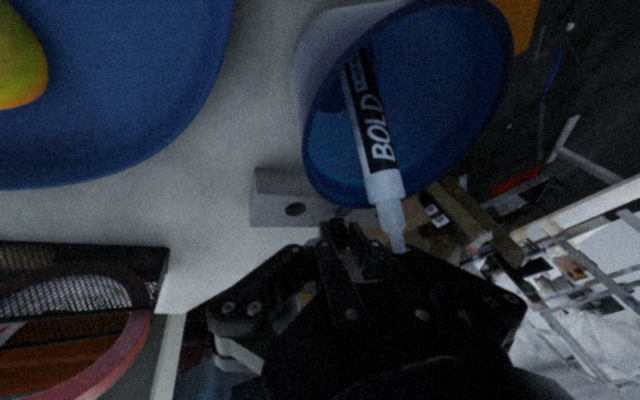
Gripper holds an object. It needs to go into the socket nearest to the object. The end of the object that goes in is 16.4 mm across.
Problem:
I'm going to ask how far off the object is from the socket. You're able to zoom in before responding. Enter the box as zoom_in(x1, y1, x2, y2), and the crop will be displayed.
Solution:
zoom_in(260, 160, 360, 260)
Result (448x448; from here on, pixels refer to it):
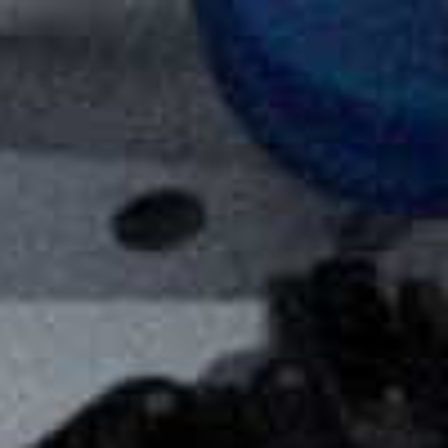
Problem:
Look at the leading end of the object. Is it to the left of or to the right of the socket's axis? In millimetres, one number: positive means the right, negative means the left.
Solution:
-9.7
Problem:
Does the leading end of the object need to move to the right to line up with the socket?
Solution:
Yes
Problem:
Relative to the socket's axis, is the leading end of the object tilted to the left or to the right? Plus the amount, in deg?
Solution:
Right, 13°
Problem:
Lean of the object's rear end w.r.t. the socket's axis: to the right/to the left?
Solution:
Left
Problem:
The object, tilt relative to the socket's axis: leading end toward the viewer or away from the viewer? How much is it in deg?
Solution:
Toward, 2°
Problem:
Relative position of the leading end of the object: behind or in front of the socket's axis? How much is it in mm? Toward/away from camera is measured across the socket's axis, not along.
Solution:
In front, 6.0 mm
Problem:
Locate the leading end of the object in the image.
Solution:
(342, 275)
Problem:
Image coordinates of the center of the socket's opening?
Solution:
(375, 230)
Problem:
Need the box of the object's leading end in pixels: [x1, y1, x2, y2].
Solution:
[304, 256, 379, 294]
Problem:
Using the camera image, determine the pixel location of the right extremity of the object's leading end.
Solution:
(379, 269)
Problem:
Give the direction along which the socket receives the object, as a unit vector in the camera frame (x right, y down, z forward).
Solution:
[-0.25, -0.73, 0.64]
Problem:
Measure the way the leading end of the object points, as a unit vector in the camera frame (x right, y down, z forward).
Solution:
[-0.04, -0.81, 0.59]
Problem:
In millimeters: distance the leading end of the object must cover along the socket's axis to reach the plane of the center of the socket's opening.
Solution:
11.2 mm
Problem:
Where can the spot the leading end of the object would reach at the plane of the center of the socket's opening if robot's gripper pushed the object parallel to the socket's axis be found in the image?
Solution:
(325, 232)
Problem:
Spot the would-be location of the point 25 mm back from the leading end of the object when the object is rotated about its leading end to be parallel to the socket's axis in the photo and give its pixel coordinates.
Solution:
(384, 386)
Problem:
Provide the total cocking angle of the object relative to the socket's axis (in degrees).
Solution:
13°
